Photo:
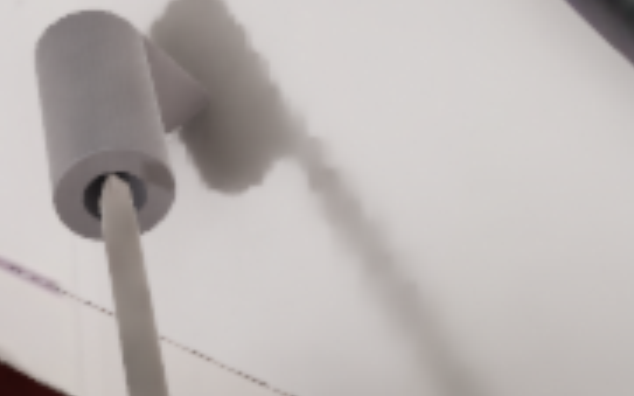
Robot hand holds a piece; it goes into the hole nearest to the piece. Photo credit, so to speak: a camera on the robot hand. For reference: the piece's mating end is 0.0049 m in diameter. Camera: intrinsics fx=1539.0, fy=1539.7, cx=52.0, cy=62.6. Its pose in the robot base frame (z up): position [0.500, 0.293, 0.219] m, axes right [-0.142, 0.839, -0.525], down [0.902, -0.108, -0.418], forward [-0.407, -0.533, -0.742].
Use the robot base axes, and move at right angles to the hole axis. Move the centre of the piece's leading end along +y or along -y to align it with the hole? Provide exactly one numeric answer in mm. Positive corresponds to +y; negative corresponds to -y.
-3
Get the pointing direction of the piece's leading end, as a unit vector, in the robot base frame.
[-0.83, -0.44, -0.34]
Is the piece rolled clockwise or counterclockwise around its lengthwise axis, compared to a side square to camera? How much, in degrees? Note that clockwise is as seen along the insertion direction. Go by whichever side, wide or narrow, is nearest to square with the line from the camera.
Unclear from this view: somewhere between 32° clockwise and 1° counterclockwise. I'd look again from closer, or from another side.
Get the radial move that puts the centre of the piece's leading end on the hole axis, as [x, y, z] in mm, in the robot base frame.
[4.1, -2.5, -7.8]
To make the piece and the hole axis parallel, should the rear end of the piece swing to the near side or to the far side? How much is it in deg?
2° to the far side
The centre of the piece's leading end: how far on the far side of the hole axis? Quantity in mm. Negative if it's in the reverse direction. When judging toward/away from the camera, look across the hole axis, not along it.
-9
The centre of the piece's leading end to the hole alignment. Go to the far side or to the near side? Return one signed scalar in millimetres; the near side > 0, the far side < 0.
-9
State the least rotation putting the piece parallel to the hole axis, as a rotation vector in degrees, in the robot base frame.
[-1, 2, -1]
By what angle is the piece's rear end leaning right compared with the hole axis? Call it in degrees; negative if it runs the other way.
-1
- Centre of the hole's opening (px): [114, 196]
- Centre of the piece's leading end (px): [111, 175]
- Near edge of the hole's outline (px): [110, 172]
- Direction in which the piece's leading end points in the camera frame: [-0.07, -0.56, 0.83]
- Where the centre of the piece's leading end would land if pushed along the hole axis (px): [106, 149]
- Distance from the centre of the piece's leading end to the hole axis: 9 mm
